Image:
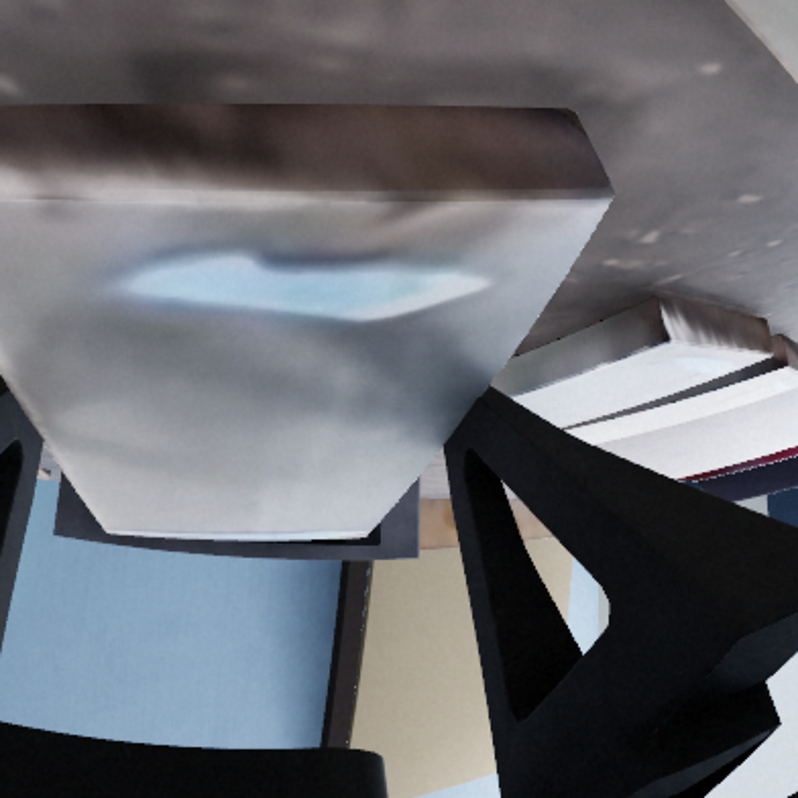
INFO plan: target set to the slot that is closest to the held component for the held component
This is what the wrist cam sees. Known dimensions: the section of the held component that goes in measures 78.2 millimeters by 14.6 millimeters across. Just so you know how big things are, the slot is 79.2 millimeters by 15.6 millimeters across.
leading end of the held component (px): (235, 518)
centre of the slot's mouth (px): (269, 520)
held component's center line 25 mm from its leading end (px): (235, 497)
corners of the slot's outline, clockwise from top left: (150, 485), (381, 502), (380, 545), (145, 533)
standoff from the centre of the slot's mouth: 13.3 mm
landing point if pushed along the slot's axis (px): (225, 518)
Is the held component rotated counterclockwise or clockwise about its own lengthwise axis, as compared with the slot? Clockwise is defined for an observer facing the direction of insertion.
counterclockwise
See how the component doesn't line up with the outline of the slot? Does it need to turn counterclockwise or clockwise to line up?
clockwise
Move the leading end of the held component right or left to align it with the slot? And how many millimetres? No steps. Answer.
14.6 mm right
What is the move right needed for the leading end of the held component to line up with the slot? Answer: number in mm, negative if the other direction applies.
14.6
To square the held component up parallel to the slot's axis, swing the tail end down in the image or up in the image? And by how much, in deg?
13.4° down
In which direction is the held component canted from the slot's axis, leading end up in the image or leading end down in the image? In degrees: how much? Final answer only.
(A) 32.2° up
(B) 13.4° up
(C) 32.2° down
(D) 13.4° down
D
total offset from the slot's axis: 14.6 mm
